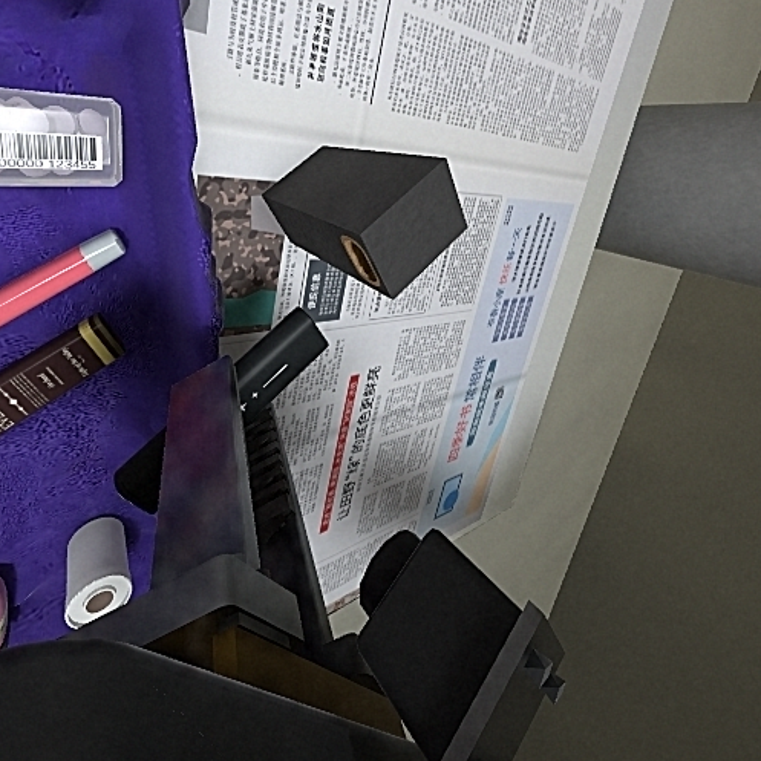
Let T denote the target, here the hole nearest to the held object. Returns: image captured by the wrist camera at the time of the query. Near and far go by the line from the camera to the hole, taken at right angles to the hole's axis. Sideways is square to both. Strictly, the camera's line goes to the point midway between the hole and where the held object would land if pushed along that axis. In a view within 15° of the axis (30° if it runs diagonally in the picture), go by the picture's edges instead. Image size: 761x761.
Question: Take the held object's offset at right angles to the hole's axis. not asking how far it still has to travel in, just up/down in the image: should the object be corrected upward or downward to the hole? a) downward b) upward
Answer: b

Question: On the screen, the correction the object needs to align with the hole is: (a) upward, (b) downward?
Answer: (a) upward

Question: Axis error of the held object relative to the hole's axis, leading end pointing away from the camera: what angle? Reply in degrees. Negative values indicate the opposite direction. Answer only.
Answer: 0

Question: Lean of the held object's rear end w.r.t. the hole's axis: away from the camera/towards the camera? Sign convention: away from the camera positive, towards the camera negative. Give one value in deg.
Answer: 0
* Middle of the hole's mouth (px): (360, 261)
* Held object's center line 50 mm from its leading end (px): (209, 423)
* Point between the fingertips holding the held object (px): (224, 396)
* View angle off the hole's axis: 70 degrees
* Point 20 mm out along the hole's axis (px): (323, 295)
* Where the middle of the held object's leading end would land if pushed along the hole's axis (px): (369, 273)
